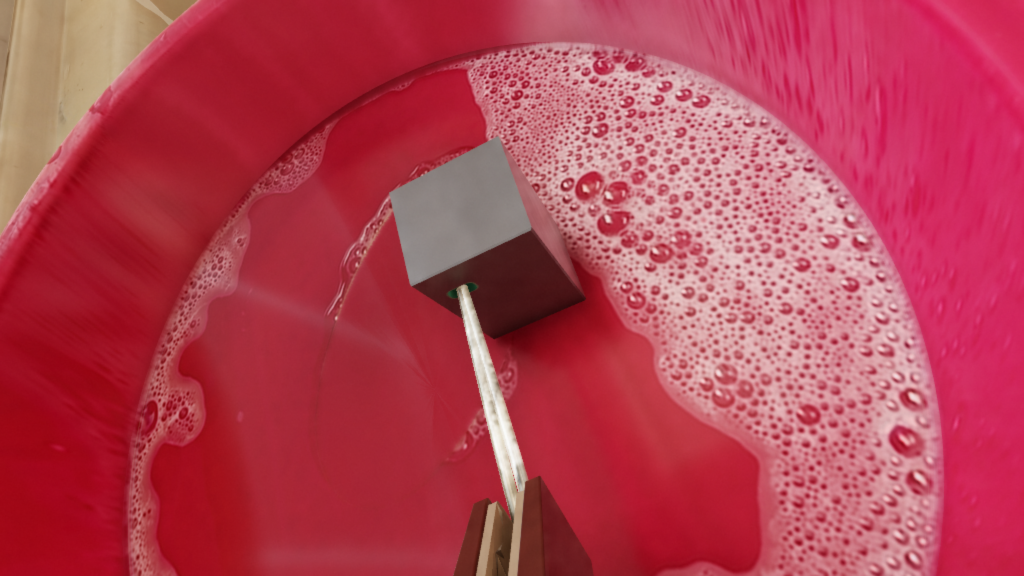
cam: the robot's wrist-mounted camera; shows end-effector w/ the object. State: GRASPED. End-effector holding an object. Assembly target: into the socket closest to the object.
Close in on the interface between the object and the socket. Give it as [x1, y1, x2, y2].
[400, 240, 540, 380]
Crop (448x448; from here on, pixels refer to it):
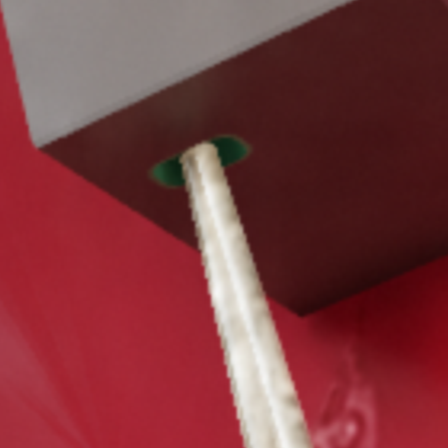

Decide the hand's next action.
Tilt the object's back end 8 degrees farther from the camera, pivoting on its leading end. Move the object 6.4 mm farther from the camera. Then push it straight in.
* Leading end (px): [197, 149]
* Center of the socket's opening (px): [200, 161]
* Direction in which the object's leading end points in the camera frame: [-0.27, -0.78, 0.56]
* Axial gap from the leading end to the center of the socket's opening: 2.1 mm
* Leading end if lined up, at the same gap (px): [205, 182]
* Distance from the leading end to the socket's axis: 6.4 mm
